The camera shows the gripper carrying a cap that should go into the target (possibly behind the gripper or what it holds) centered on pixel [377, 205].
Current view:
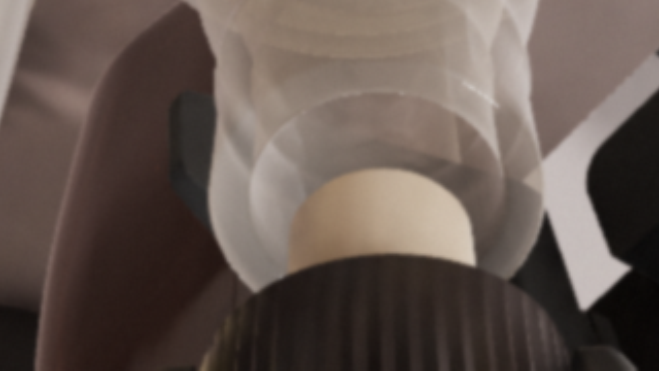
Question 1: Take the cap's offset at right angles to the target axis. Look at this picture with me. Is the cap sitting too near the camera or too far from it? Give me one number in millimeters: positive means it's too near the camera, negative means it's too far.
+1.6 mm

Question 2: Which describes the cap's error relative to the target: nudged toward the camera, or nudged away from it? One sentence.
It's nudged toward the camera.

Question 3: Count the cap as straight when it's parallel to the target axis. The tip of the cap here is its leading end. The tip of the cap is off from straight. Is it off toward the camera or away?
toward

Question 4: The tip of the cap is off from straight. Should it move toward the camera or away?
away

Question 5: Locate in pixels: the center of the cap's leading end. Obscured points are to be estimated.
(379, 229)

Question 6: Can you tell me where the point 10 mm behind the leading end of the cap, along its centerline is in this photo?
(383, 327)

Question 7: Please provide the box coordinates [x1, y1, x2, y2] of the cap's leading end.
[288, 161, 470, 292]

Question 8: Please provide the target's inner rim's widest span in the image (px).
259 px

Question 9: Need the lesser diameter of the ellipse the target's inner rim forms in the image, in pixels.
211 px

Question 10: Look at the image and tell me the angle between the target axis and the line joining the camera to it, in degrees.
38 degrees

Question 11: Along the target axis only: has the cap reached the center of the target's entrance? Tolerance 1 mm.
No

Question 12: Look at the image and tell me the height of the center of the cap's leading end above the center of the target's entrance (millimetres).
5.1 mm

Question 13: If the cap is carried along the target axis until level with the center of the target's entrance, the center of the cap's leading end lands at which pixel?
(377, 190)
